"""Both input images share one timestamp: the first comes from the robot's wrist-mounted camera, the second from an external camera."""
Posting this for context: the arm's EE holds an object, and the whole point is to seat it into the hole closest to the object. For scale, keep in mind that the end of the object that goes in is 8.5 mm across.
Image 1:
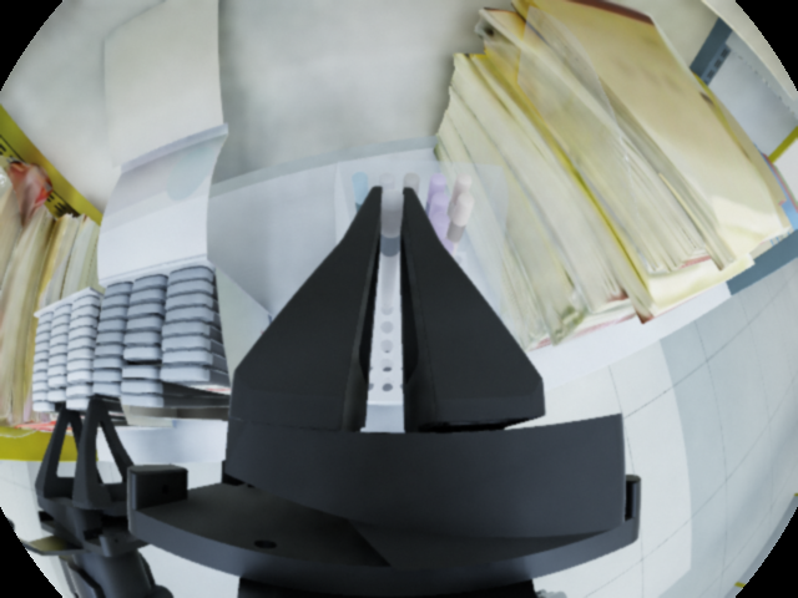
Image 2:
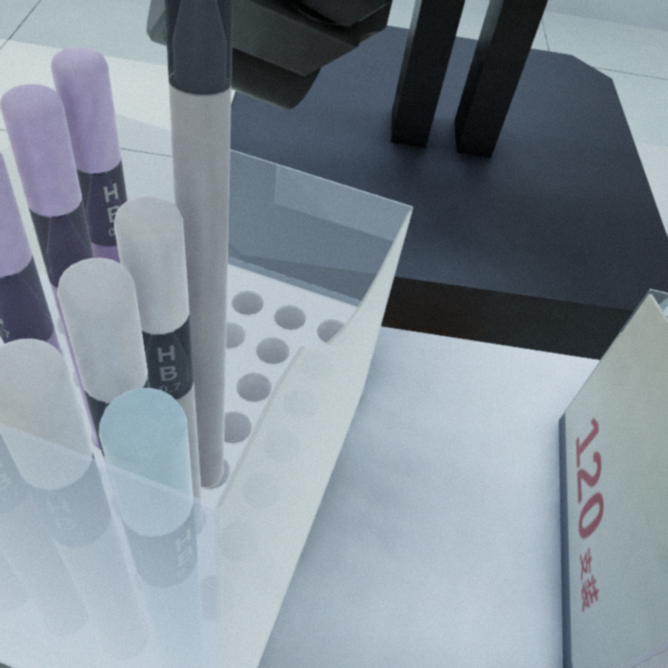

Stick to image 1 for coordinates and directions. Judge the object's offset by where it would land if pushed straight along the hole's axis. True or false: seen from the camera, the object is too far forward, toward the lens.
False

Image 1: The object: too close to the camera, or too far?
Too far

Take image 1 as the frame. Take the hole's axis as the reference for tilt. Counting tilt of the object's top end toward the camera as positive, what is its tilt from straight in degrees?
6°

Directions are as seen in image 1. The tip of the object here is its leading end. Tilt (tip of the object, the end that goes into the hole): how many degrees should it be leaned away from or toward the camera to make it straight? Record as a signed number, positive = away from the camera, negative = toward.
-6°

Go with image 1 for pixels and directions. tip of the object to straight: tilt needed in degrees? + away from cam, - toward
-6°
